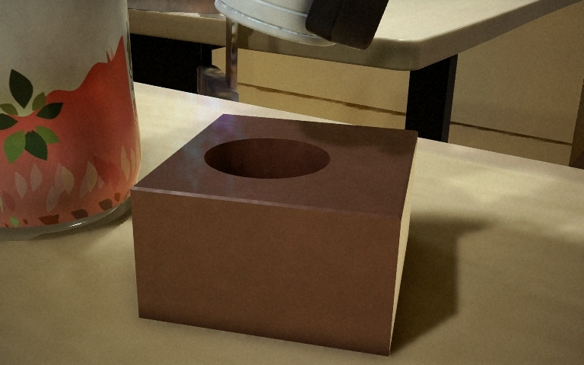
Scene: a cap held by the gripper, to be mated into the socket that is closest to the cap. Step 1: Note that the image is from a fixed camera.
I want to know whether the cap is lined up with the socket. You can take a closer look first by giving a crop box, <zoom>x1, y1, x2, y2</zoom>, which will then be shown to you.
<zoom>150, 0, 400, 250</zoom>
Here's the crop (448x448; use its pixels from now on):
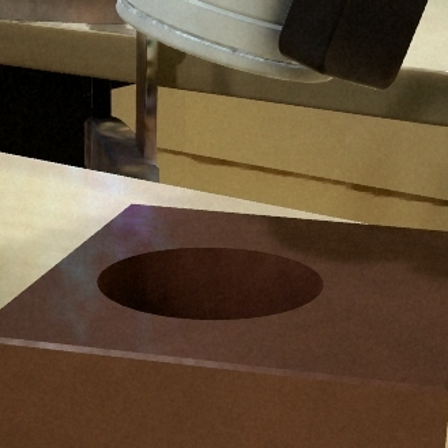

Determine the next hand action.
Tilt the cap's tail end 15.3° left and 3.8° away from the camera, pivoting on its lower end. Shift the cap 2 mm left and 6 mm towards the camera. Then push it straight in.

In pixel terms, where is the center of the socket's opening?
(210, 280)

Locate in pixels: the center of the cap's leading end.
(226, 43)

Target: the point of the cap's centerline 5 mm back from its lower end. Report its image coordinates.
(236, 8)

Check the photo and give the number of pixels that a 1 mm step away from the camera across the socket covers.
2.3

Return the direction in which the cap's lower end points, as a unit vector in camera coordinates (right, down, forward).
[-0.29, 0.87, 0.40]

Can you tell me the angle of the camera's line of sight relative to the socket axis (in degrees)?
70.8

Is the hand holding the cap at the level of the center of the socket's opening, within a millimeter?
no

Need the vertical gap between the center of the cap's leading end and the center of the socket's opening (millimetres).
33

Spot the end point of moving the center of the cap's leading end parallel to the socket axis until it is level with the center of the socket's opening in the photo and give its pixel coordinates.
(222, 268)

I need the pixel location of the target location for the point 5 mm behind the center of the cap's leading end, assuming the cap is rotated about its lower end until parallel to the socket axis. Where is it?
(226, 6)

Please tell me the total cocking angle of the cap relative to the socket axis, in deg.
15.8
